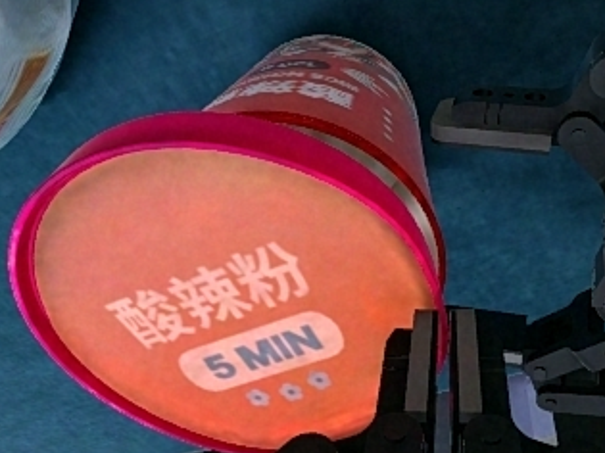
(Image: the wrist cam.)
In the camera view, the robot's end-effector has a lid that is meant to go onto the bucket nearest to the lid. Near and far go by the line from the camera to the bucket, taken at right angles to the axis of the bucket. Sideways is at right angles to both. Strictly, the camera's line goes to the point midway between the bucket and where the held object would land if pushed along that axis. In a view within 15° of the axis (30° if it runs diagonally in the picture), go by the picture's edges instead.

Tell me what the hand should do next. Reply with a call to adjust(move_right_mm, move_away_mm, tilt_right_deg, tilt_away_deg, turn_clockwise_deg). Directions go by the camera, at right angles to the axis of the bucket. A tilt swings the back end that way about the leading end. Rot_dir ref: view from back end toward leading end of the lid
adjust(7.3, 4.1, 1, 1, 0)

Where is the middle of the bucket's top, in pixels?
(283, 271)

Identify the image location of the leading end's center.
(248, 303)

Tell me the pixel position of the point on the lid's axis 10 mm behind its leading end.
(239, 325)

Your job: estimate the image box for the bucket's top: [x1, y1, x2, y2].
[116, 116, 445, 381]

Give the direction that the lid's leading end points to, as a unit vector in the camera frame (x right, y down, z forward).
[0.02, -0.62, 0.79]

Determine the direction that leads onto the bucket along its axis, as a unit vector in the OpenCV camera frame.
[0.02, -0.63, 0.78]

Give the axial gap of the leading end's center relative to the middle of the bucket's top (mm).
24.1

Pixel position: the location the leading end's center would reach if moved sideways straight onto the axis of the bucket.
(268, 319)

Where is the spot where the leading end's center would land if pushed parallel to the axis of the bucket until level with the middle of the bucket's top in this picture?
(265, 255)

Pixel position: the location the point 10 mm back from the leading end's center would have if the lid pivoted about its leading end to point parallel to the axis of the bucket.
(239, 326)
